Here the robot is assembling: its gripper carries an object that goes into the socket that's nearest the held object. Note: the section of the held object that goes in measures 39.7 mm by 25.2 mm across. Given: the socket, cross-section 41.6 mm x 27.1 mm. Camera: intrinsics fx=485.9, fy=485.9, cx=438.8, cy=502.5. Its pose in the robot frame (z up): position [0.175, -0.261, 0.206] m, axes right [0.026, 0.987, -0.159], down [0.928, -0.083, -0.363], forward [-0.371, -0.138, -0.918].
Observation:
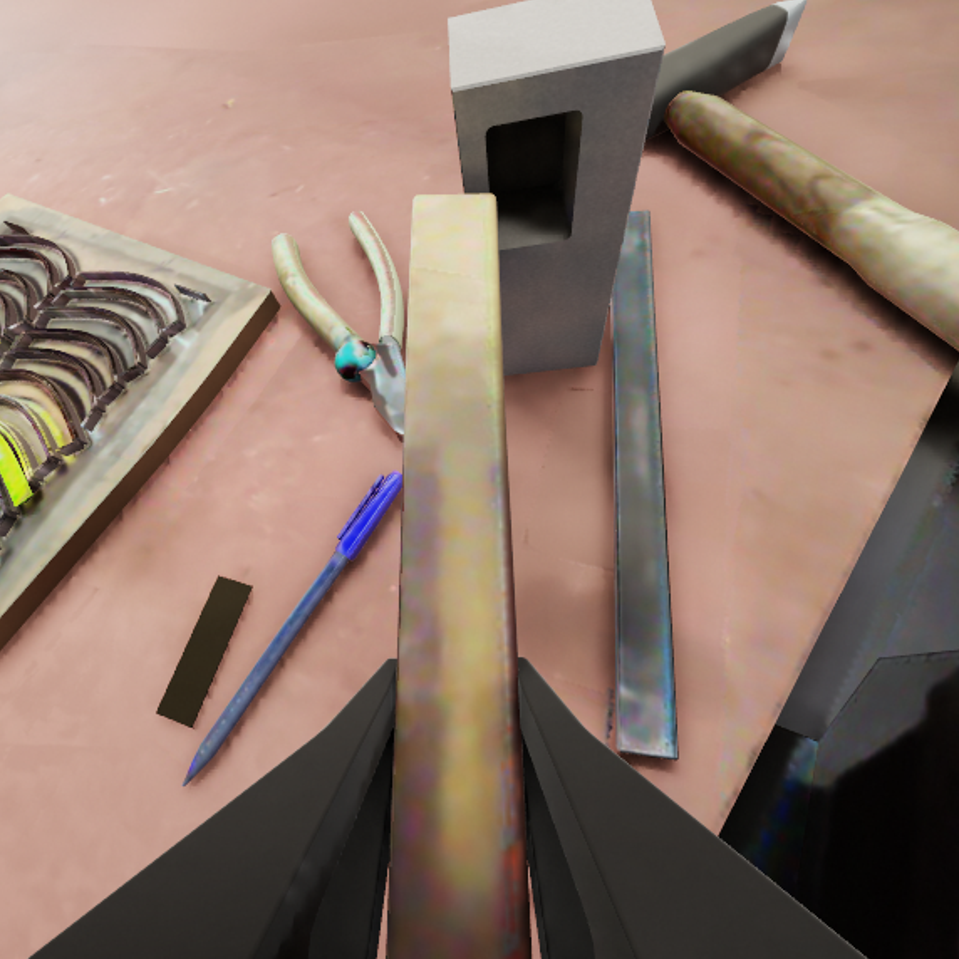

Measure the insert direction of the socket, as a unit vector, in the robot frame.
[-1.00, 0.01, 0.00]

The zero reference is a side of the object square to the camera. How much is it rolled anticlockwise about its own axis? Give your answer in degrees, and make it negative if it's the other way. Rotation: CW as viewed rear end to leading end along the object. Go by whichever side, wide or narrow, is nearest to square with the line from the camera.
-1

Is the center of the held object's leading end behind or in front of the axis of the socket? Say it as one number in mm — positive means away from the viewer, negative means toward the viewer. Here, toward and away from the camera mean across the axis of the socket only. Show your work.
Leading end at [454, 247], socket at [532, 189]
Gap along the axis ≈ 10.1 mm
Pushed straight in, it lands at [453, 225]
Its miss has a component of 22.2 px away from the viewer
Scale that way ≈ 2.8 px/mm
Offset = 22.2 / 2.8 = 7.9 mm
Answer: 7.9

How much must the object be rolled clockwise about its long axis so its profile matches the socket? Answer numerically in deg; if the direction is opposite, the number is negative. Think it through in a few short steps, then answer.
Across its leading end, its midline runs from [416, 248] to [491, 246]
Matched to the socket, that would run from [417, 252] to [491, 242]
So it's rolled about 8° clockwise
Answer: -8

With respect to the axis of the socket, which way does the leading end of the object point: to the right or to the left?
right

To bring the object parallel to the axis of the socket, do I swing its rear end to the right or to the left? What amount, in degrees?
2° right

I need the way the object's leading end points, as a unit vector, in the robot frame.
[-1.00, 0.04, 0.02]

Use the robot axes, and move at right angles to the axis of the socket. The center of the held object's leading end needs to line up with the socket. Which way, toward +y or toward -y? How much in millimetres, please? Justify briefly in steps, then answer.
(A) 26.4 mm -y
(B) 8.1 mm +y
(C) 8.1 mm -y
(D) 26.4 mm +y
Move to the right ≈ 26.5 mm, along [0.01, 1.00, 0.01]
Move away from the viewer ≈ -7.9 mm, along [0.00, 0.01, -1.00]
y: 26.5 × 1.0 + -7.9 × 0.01 = 26.4 mm
Answer: D

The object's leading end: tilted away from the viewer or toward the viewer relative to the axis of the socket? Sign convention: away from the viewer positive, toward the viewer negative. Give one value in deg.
-1

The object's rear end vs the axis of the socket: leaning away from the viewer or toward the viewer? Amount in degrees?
1° away

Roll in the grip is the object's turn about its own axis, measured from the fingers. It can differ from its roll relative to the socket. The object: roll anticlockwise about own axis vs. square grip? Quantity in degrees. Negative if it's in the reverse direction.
-2
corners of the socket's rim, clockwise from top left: [484, 127], [583, 108], [570, 239], [493, 251]
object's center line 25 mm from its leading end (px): [454, 307]
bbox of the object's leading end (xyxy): [412, 190, 496, 292]
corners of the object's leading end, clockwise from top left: [412, 191], [496, 190], [487, 291], [420, 292]
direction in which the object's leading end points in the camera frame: [0.01, -0.94, 0.35]
